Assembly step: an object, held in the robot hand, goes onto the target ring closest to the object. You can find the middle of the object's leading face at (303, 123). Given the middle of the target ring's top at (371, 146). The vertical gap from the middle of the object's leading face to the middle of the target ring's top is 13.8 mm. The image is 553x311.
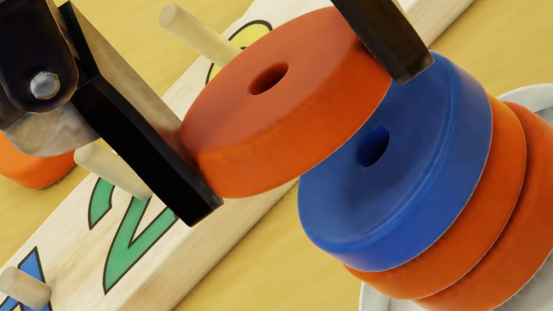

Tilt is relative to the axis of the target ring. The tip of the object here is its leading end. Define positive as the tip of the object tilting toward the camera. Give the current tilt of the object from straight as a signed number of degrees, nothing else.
8.1
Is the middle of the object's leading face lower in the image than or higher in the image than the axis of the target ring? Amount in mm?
3 mm lower
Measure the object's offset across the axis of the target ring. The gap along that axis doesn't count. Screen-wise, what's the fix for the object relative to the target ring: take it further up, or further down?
Take it further up on the screen.
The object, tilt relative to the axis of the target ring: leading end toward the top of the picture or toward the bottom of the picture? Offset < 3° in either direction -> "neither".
down
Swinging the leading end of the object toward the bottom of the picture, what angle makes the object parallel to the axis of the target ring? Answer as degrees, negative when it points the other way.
-18.2
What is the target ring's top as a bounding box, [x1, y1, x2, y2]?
[293, 46, 452, 248]
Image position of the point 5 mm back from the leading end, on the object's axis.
(285, 100)
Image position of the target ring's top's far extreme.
(321, 114)
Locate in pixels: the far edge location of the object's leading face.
(262, 102)
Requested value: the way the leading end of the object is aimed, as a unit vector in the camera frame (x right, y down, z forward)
[0.57, 0.74, 0.35]
